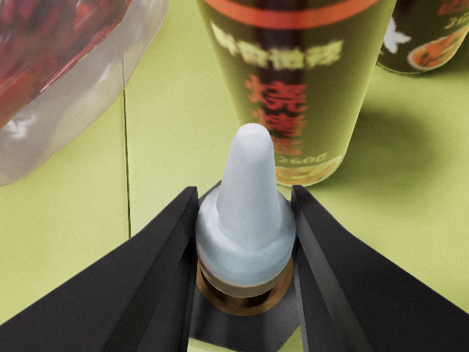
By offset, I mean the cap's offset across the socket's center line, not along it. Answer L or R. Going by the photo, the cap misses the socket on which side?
L
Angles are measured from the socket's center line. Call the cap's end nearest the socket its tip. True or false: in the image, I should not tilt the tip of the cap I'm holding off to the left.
False
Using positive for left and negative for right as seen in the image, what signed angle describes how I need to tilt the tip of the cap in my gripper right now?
7.6°
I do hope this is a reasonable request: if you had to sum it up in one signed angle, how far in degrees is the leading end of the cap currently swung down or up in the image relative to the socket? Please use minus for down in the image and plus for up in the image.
-5.3°
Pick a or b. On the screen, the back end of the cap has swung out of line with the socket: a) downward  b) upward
b
